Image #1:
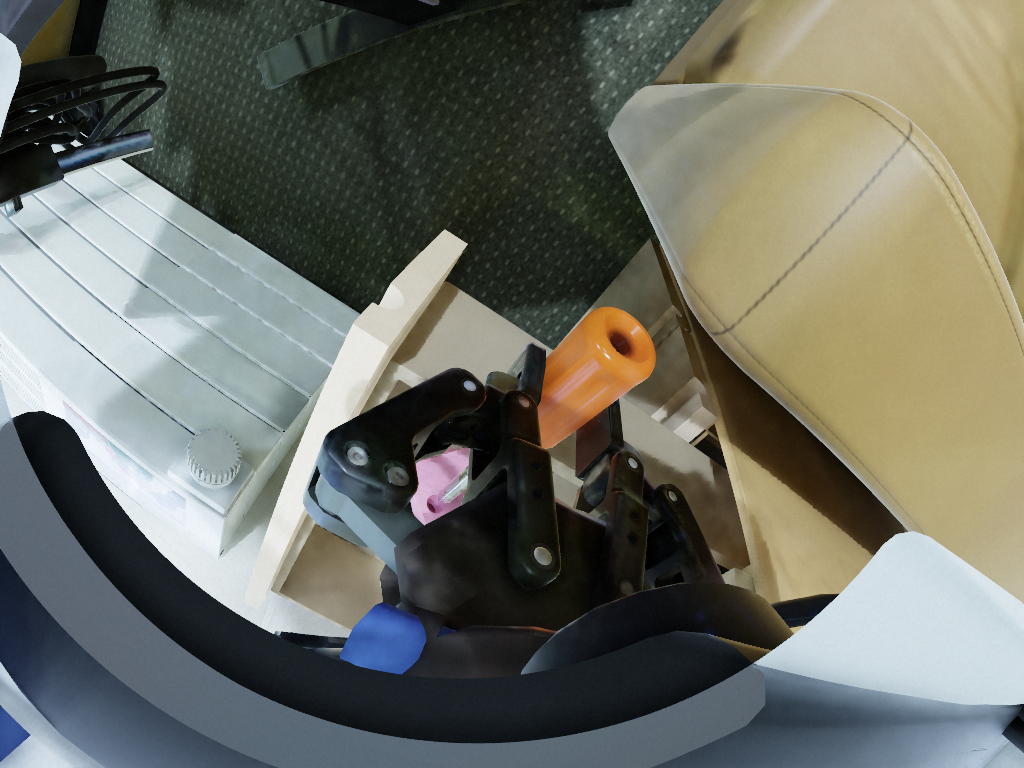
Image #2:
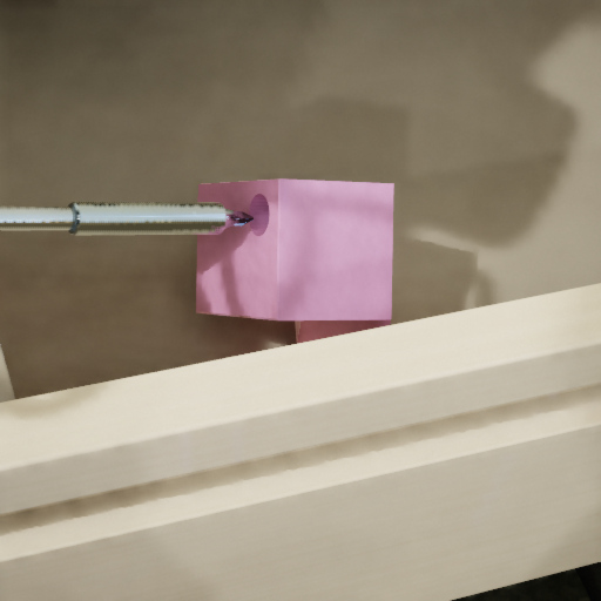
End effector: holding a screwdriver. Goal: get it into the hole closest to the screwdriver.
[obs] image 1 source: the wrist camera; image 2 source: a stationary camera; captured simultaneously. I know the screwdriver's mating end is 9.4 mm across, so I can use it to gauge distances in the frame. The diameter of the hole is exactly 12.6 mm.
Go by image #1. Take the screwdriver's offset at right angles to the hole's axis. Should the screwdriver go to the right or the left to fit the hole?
It should go to the left.
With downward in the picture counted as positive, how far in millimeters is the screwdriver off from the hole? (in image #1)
-2 mm
